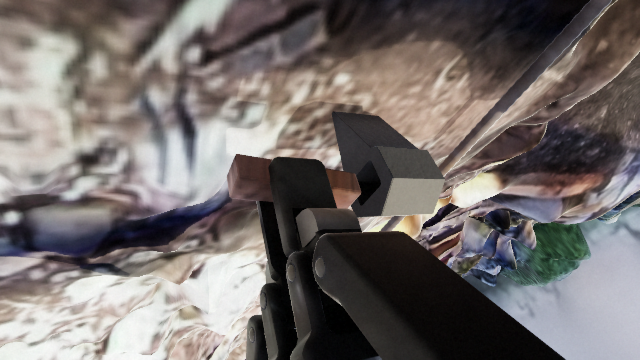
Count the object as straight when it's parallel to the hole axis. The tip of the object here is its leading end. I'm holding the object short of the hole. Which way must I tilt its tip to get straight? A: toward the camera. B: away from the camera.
B
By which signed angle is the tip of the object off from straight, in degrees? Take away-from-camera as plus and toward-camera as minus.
-4°
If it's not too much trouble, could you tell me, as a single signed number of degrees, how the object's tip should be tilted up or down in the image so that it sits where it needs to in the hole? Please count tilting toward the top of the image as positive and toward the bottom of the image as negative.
+6°
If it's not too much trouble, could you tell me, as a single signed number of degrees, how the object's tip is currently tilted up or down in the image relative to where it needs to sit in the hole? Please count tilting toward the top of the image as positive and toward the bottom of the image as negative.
-6°
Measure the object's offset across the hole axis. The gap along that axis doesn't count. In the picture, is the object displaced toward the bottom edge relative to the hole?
Yes
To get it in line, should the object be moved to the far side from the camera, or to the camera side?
To the far side from the camera, 12.9 mm.
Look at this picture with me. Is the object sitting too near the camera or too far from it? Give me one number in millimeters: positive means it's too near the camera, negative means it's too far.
+12.9 mm
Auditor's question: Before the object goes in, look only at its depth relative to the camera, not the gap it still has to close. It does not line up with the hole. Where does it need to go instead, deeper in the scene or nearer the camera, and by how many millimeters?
Deeper in the scene, 12.9 mm
